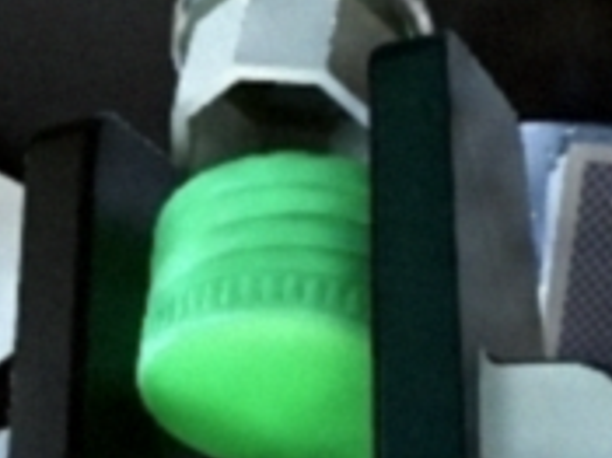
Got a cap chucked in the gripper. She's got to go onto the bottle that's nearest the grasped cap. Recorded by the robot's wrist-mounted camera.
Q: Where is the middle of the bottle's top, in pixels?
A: (278,155)
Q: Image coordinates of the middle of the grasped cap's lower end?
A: (307,234)
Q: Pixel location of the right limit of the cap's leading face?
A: (454,254)
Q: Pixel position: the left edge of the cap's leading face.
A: (160,215)
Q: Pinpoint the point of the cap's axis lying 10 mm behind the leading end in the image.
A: (297,332)
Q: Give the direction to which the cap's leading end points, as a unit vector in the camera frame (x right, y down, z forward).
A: [0.12, -0.76, 0.64]
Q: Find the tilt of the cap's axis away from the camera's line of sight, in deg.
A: 53.7
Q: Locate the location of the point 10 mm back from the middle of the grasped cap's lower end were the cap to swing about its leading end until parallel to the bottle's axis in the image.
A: (294,315)
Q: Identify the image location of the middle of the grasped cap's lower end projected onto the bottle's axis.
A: (268,207)
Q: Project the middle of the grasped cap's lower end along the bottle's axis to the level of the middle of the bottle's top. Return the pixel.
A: (315,182)
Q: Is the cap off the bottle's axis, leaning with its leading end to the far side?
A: no
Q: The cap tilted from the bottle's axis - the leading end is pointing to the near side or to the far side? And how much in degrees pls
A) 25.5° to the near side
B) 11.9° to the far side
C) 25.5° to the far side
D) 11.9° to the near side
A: D
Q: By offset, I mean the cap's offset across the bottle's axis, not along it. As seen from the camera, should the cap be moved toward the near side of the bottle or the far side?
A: near
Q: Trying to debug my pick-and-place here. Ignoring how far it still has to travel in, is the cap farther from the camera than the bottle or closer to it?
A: Farther
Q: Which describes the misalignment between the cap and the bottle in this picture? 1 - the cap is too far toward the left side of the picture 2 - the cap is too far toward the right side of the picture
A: 2
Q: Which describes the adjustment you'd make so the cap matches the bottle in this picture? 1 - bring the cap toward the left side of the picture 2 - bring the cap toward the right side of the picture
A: 1
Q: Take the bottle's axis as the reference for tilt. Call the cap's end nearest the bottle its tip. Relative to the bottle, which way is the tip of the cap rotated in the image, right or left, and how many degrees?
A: Left, 3.2 degrees
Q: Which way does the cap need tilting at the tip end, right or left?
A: Right
